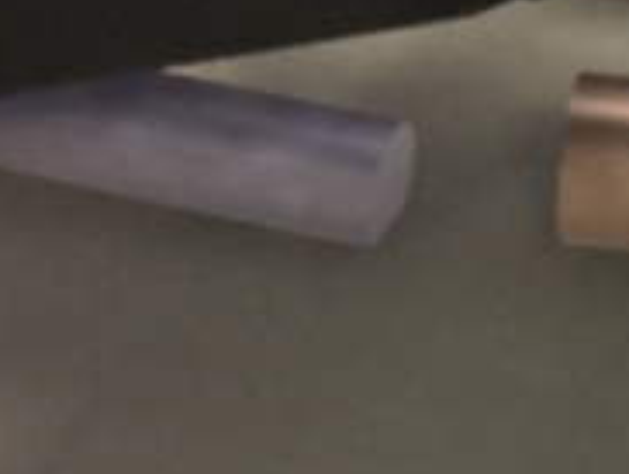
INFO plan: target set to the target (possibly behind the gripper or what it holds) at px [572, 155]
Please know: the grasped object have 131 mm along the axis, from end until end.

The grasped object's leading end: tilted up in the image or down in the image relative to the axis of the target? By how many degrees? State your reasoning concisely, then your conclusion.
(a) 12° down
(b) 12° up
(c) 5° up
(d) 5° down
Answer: Leading end at (392, 184)
30 mm back along its center line: (39, 111)
If it were straight, that would be at (23, 145)
The difference has a component of 35.2 px up in the image
At about 12.93 px/mm, that's 35.2 / 12.93 = 2.7 mm
Its rear end leans asin(2.7 / 30) = 5° that way, so its leading end points down in the image
Answer: d
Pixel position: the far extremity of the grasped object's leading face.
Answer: (409, 185)
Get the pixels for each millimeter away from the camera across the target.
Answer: 1.6
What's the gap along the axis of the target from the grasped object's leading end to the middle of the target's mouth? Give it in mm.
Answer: 13.8 mm
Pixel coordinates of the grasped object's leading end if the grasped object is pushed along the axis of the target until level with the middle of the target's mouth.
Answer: (566, 203)
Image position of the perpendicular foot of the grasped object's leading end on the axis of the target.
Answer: (400, 137)
